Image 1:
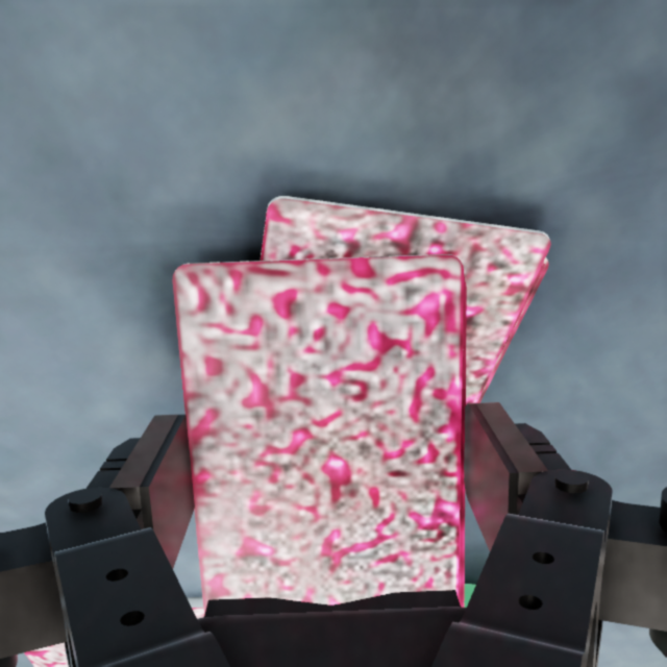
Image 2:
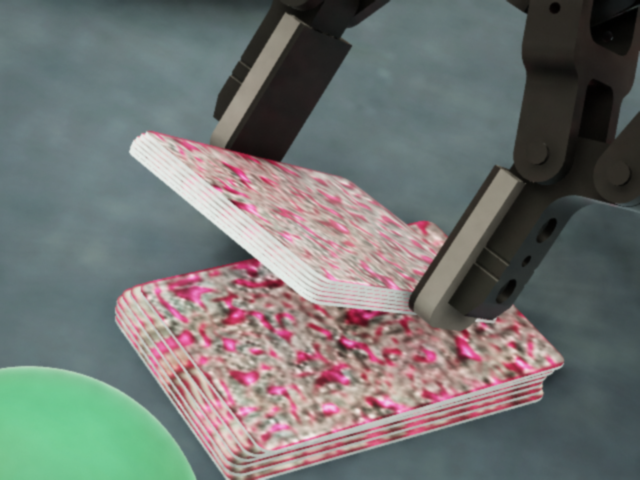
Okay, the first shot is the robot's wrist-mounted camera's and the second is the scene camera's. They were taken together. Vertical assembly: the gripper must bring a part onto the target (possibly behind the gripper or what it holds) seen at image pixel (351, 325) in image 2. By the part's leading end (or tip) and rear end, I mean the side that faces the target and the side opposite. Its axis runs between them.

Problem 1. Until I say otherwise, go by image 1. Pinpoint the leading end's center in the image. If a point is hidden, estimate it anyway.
(332, 468)

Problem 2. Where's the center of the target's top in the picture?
(368, 373)

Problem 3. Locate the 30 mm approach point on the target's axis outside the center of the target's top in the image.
(378, 476)

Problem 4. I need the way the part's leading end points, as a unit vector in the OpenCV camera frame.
[-0.02, -0.27, 0.96]

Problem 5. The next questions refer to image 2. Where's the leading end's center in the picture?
(321, 240)

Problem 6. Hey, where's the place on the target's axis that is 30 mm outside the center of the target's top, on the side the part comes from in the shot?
(381, 225)

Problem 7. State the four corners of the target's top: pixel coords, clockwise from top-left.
(123, 283), (432, 218), (572, 366), (252, 457)

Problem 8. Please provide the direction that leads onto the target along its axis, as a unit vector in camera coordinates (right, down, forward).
[-0.22, 0.78, 0.59]

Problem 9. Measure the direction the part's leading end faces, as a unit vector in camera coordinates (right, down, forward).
[-0.51, 0.83, 0.22]

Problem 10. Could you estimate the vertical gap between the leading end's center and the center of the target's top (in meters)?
0.0219 m

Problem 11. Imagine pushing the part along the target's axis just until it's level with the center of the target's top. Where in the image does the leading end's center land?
(301, 313)

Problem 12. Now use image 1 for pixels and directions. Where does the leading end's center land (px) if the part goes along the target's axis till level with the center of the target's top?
(330, 396)

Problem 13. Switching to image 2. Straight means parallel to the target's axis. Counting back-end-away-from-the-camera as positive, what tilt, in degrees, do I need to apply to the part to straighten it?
-23 degrees

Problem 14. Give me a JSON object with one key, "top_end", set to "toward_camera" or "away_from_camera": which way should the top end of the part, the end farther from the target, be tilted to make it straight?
{"top_end": "toward_camera"}

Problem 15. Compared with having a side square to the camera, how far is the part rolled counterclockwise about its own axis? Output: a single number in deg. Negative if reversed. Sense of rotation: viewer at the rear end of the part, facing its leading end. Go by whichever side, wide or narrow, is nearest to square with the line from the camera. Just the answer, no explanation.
-29

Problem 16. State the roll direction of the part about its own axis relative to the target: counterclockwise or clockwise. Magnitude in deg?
counterclockwise, 13°

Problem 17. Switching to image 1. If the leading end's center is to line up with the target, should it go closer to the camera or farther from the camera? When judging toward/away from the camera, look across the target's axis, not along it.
closer

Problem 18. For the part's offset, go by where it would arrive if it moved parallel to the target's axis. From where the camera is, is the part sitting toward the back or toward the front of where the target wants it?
back
